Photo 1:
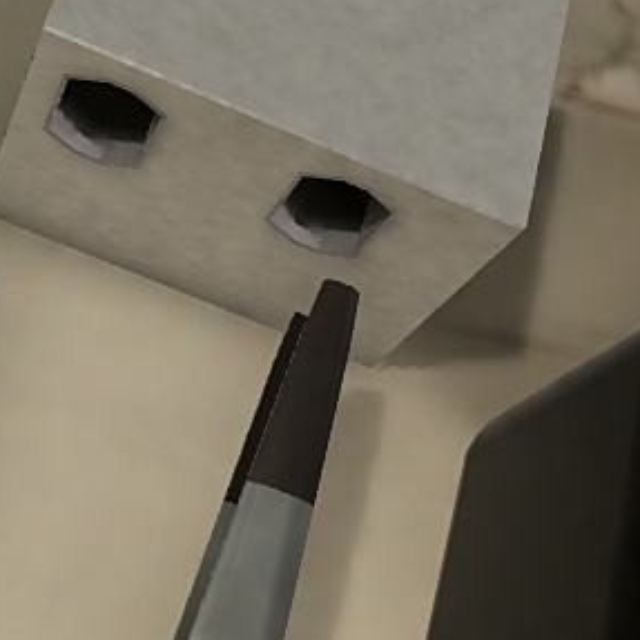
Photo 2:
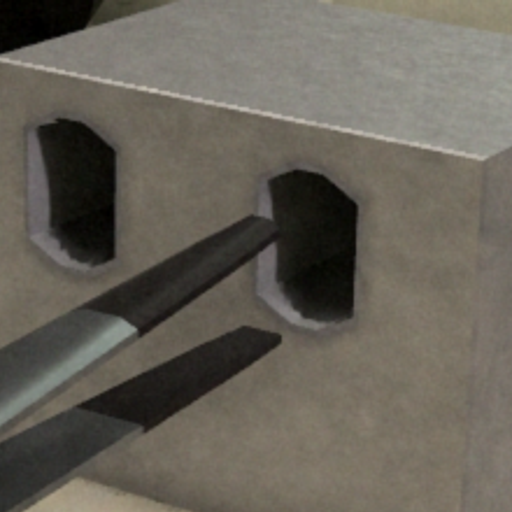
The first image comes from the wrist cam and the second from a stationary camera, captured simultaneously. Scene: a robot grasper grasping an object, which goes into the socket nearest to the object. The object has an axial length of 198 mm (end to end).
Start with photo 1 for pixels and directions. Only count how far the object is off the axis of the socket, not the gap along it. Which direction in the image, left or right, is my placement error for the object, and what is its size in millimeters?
Right, 2.7 mm
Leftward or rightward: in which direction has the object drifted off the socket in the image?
Rightward
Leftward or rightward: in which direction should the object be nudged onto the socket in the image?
Leftward
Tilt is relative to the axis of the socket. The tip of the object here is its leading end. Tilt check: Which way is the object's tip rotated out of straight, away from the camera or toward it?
The tip is rotated 3° toward the camera.
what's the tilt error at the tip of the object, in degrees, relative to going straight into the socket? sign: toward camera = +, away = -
+3°
